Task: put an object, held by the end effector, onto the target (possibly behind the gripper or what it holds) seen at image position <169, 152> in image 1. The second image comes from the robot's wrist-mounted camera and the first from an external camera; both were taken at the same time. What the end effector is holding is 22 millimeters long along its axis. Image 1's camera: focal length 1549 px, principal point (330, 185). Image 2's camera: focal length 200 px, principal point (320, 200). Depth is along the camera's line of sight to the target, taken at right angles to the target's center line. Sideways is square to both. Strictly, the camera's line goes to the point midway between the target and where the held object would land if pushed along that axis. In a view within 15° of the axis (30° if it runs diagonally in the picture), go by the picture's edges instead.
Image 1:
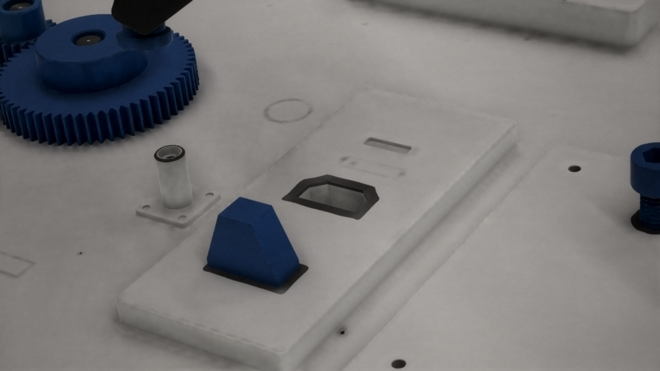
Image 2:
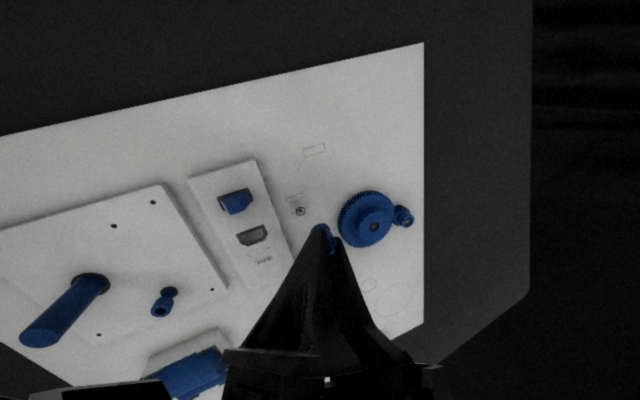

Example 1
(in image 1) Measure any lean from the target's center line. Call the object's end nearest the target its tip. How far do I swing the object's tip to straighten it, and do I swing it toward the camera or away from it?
9.8°, away from the camera
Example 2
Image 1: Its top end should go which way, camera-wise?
Toward the camera.
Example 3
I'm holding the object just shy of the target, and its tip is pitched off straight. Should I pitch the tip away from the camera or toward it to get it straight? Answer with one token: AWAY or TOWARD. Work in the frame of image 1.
AWAY
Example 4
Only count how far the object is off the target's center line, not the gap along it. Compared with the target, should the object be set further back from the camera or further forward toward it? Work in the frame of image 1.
Further forward
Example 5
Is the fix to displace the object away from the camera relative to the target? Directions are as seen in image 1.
No
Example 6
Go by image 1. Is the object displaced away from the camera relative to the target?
Yes
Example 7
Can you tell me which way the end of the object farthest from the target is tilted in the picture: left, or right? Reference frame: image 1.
Right
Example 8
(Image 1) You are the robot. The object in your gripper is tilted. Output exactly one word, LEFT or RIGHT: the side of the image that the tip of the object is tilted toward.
LEFT
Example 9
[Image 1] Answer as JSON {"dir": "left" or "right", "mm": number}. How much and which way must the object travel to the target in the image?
{"dir": "right", "mm": 1}
